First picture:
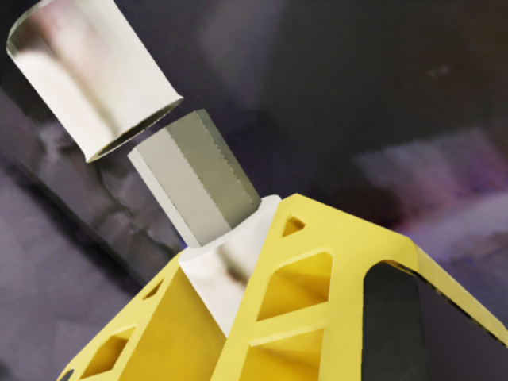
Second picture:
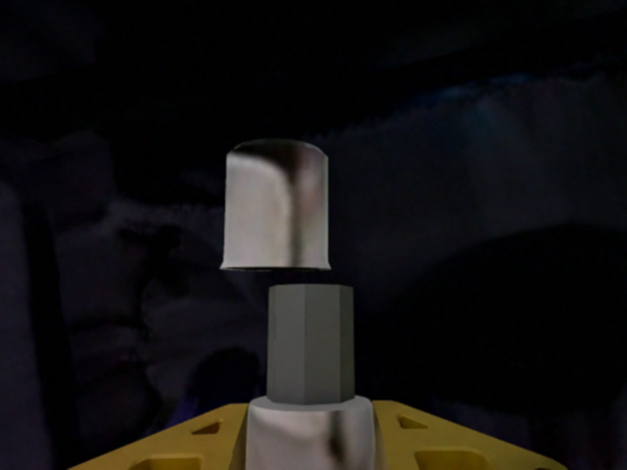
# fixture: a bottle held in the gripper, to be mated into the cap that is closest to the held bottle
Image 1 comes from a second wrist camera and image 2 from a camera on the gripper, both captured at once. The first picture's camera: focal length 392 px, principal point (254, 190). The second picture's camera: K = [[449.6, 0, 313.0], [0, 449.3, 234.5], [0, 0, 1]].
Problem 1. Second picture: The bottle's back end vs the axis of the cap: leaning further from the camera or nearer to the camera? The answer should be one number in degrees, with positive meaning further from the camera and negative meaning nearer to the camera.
-5
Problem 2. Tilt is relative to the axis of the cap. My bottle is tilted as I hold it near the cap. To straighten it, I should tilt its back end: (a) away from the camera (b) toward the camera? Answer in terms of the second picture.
a
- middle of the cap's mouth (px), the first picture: (137, 130)
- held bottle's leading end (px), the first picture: (166, 131)
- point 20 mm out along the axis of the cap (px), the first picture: (193, 207)
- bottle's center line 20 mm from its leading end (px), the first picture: (221, 216)
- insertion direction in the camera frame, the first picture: [-0.55, -0.81, -0.21]
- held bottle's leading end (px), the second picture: (310, 286)
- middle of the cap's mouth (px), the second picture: (276, 269)
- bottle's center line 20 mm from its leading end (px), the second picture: (311, 388)
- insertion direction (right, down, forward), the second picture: [0.00, -0.99, 0.12]
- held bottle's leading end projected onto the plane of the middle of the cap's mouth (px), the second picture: (310, 268)
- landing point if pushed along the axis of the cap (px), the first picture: (154, 115)
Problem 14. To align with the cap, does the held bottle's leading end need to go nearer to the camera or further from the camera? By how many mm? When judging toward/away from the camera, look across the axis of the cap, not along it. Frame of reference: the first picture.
6 mm further
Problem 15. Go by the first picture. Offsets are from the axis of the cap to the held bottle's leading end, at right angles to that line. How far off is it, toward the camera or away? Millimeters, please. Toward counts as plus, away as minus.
+6 mm
